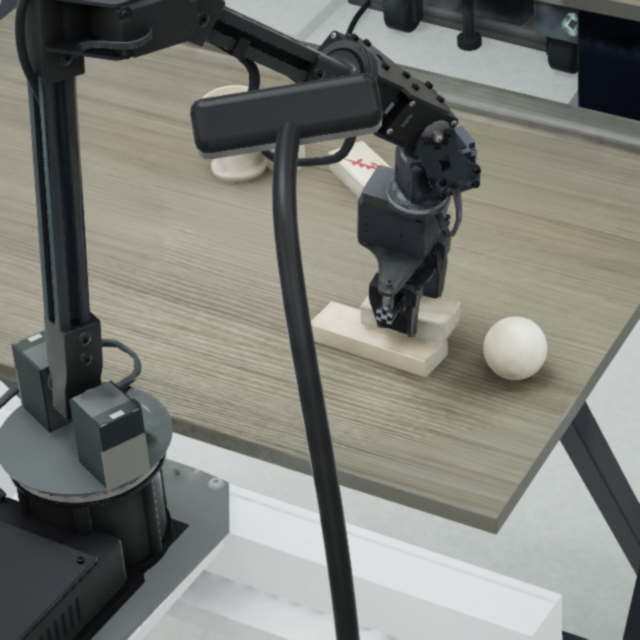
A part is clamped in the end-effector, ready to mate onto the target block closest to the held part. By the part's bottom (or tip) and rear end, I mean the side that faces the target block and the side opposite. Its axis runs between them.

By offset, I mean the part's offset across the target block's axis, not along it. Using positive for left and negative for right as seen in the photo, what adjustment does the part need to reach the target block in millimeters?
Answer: +22.3 mm
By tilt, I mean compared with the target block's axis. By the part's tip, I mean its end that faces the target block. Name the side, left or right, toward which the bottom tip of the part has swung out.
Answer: left
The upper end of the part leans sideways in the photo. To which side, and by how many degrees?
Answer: Right, 2°
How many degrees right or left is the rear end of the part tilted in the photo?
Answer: 2° right.
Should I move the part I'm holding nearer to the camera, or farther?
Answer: I should move it nearer.
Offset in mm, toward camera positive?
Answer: -4.6 mm
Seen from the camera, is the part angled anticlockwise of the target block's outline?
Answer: Yes
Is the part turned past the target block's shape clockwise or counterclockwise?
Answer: counterclockwise
